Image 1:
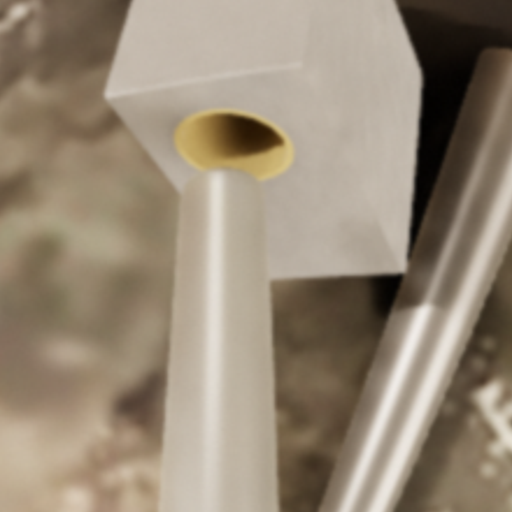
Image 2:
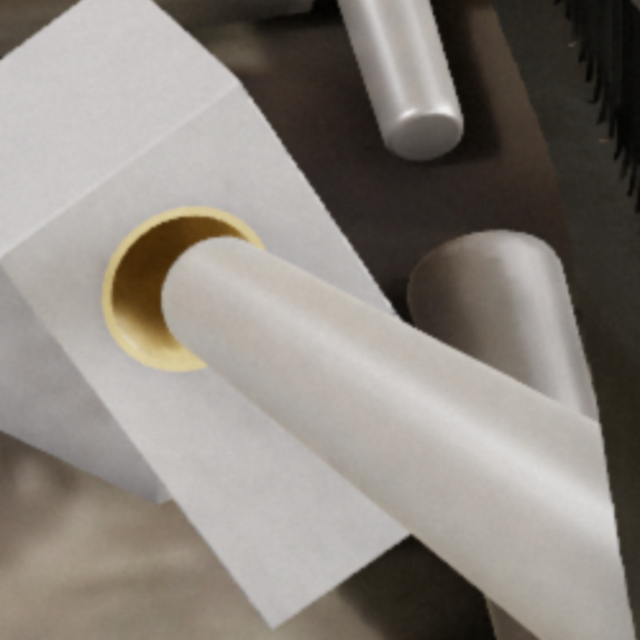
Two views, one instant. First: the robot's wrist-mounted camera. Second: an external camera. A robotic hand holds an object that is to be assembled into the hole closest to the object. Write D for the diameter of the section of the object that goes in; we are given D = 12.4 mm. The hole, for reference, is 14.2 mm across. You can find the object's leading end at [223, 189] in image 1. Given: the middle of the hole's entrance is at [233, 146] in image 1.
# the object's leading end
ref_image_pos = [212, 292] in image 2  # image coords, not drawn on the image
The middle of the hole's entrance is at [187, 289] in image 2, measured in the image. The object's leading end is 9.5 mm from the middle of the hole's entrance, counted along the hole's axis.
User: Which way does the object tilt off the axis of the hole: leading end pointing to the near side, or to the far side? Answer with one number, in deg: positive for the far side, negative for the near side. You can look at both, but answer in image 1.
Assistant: 4
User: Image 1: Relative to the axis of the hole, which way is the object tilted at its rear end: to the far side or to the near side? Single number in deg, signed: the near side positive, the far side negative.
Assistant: 4
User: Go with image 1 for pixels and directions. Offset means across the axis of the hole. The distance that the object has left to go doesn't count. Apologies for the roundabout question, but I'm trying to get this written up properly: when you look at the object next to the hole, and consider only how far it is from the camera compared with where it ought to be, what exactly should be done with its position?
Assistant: Move it farther from the camera
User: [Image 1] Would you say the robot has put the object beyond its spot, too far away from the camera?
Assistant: No
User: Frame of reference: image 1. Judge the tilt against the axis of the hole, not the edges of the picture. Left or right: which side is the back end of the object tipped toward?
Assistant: Right
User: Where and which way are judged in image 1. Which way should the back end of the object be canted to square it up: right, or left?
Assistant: It should be canted left.
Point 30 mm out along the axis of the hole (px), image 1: [195, 344]
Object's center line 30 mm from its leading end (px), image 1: [220, 404]
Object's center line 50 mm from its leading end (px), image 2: [532, 502]
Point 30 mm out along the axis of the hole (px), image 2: [292, 427]
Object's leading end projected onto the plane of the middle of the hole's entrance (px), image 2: [182, 254]
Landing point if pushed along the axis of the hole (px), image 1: [235, 131]
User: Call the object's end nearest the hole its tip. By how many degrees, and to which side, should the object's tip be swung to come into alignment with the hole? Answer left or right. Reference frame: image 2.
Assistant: 8 degrees, right
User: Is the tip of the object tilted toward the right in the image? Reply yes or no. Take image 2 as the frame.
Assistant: no
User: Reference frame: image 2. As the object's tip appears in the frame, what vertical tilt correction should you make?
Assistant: Tip tilted up
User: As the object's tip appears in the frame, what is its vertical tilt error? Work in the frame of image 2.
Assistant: Tip tilted down
